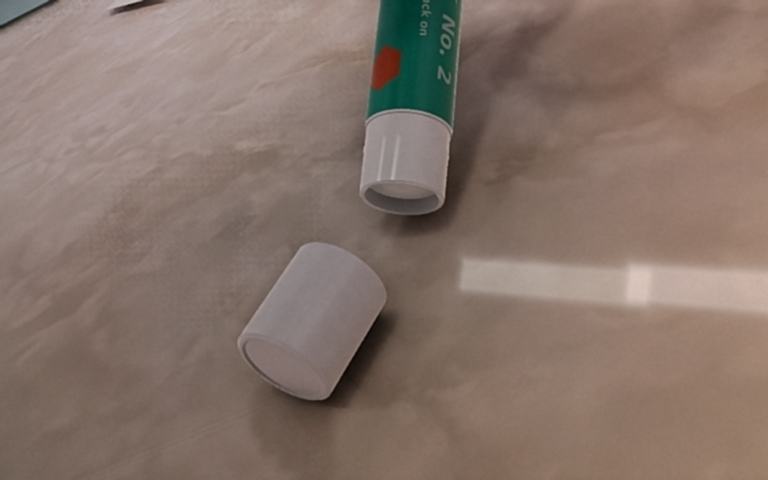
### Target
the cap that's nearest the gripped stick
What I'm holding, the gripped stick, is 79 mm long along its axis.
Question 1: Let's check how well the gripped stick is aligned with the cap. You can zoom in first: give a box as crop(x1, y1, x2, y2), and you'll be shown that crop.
crop(150, 0, 620, 470)
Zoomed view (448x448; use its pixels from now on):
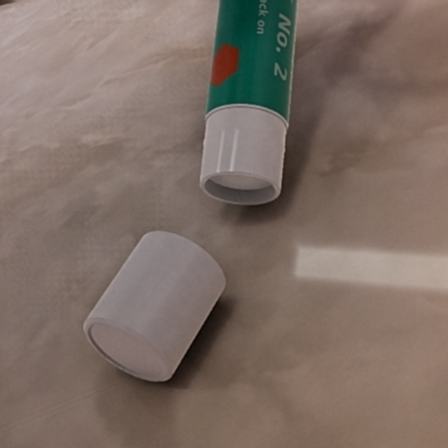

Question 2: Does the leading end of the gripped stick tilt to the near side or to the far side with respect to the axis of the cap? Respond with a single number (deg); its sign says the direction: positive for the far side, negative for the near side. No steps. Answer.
11

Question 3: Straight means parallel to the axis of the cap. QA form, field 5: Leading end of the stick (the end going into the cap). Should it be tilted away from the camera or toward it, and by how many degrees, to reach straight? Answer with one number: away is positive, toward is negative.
-11°

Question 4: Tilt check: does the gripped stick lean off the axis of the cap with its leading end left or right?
right

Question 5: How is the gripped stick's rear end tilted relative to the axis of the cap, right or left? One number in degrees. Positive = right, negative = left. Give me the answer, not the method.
-24

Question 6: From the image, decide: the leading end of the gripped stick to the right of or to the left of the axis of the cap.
right

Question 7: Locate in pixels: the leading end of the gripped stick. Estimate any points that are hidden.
(239, 190)

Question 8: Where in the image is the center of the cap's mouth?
(182, 264)

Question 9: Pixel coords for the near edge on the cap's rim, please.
(194, 244)

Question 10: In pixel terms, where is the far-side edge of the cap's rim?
(170, 283)

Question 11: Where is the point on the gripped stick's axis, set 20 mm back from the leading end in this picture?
(247, 109)

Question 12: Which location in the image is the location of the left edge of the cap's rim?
(143, 240)

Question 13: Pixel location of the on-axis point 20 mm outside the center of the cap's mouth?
(225, 196)

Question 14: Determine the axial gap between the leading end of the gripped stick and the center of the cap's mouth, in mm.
23.8 mm

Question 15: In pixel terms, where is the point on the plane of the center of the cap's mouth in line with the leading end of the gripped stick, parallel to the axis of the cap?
(189, 270)

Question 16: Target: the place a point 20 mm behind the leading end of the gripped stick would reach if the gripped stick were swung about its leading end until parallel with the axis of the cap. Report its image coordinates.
(276, 131)
